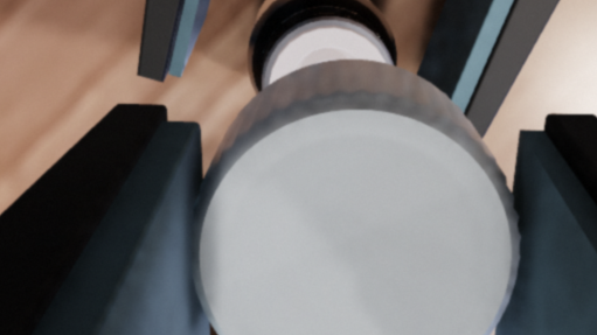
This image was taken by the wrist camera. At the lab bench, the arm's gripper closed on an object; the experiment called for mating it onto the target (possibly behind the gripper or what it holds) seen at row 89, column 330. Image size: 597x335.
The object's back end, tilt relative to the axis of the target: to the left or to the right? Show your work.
Leading end at [350, 195]
10 mm back along its center line: [353, 233]
If it were straight, that would be at [360, 235]
The difference has a component of 6.6 px to the left
At about 11.61 px/mm, that's 6.6 / 11.61 = 0.6 mm
Its back end leans asin(0.6 / 10) = 3° that way, so its leading end points to the right
Final answer: Left
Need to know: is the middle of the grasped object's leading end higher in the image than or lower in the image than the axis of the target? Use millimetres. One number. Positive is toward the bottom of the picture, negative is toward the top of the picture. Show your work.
Leading end at [350, 195], target at [330, 89]
Gap along the axis ≈ 33.6 mm
Pushed straight on, it lands at [330, 114]
Its miss has a component of 25.5 px toward the bottom of the picture
Scale that way ≈ 7.03 px/mm
Offset = 25.5 / 7.03 = 3.6 mm
Final answer: 3.6
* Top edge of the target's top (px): [330, 26]
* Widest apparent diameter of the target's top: 123 px
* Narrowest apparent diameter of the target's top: 119 px
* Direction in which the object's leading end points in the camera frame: [-0.02, -0.27, 0.96]
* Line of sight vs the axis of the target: 12°
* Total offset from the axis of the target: 3.6 mm
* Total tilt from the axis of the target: 3°
